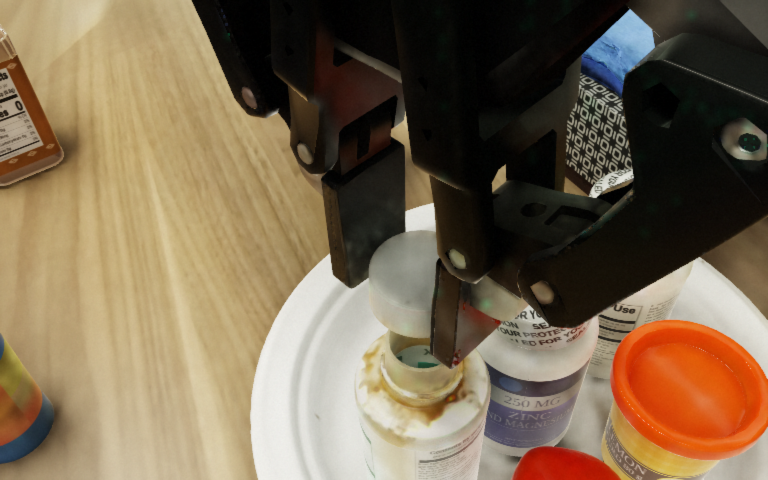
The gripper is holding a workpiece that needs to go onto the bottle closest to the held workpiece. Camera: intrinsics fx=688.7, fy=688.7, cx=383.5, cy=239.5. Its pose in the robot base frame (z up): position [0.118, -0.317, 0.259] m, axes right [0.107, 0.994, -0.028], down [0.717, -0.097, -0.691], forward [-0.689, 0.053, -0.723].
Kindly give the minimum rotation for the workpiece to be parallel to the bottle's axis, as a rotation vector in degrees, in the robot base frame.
[0, -1, 0]
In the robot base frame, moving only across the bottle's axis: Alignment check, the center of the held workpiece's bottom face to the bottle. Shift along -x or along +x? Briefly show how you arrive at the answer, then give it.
Move right ≈ 0.5 mm, along [0.16, 0.99, 0.00]
Move farther from the camera ≈ 3.7 mm, along [-0.99, 0.16, 0.00]
x: 0.5 × 0.16 + 3.7 × -0.99 = -3.6 mm
=> -x
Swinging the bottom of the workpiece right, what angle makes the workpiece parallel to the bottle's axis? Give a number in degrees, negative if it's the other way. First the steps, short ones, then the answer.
Bottom at [420, 295]
10 mm back along its center line: [421, 270]
If it were straight, that would be at [421, 270]
The difference has a component of 0.0 px right
At about 4.04 px/mm, that's 0.0 / 4.04 = 0.0 mm
Its rear end leans asin(0.0 / 10) = 0° that way
=> 0
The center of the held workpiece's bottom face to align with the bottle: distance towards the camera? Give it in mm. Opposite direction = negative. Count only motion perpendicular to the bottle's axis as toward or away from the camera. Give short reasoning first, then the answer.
Bottom at [420, 295], bottle at [422, 339]
Gap along the axis ≈ 24.6 mm
Pushed straight on, it lands at [420, 350]
Its miss has a component of 10.8 px closer to the camera
Scale that way ≈ 2.9 px/mm
Offset = 10.8 / 2.9 = 3.7 mm
=> -3.7
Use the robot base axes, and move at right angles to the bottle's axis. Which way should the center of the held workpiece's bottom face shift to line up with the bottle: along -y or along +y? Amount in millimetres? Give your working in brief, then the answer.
Move right ≈ 0.5 mm, along [0.16, 0.99, 0.00]
Move farther from the camera ≈ 3.7 mm, along [-0.99, 0.16, 0.00]
y: 0.5 × 0.99 + 3.7 × 0.16 = 1.1 mm
=> 1.1 mm +y
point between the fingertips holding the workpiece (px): [416, 301]
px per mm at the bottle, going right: 3.5
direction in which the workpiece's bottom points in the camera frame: [0.03, 0.68, 0.73]
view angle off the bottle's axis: 35 degrees
